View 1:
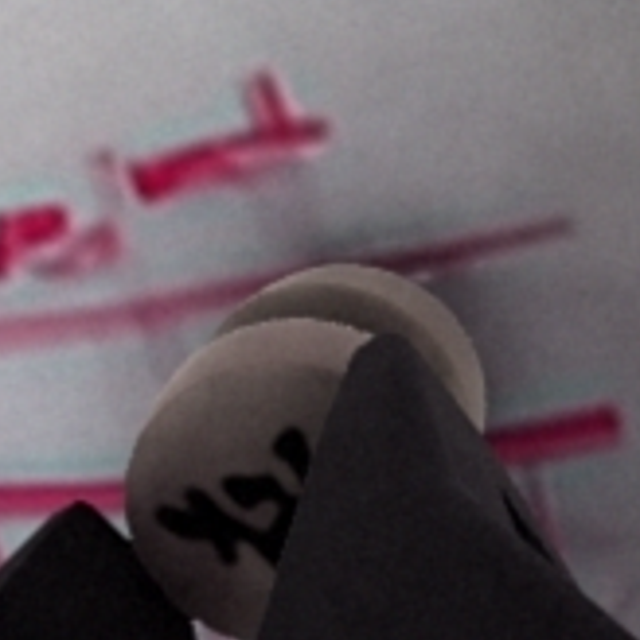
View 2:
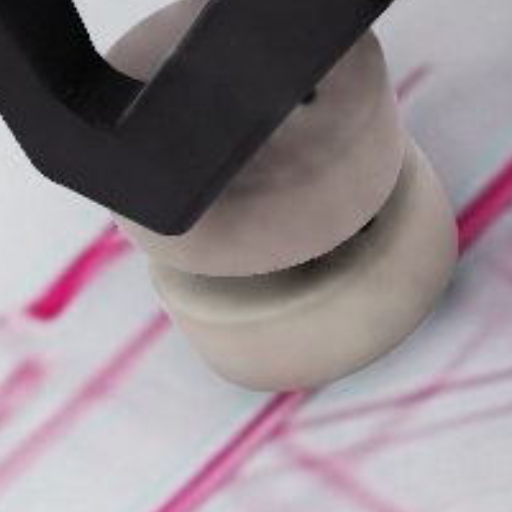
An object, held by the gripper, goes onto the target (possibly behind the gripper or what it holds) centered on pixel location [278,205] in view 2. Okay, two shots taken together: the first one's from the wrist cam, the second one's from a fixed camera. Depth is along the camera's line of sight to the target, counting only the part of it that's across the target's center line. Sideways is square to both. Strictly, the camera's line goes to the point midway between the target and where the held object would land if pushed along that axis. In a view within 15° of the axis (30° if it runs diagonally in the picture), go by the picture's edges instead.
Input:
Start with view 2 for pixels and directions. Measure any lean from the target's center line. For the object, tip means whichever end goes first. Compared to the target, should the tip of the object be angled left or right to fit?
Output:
Right.

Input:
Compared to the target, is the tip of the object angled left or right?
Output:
Left.

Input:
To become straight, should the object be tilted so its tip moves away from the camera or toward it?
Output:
It should be tilted so its tip moves toward the camera.

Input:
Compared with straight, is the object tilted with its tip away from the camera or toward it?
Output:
It's tilted with its tip away from the camera.

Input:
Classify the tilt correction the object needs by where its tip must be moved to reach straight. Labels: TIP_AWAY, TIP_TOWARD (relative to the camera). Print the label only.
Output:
TIP_TOWARD

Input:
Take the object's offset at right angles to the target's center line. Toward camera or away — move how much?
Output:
1.1 mm away from the camera.

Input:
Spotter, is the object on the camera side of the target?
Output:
Yes

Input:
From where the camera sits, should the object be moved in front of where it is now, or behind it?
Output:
behind
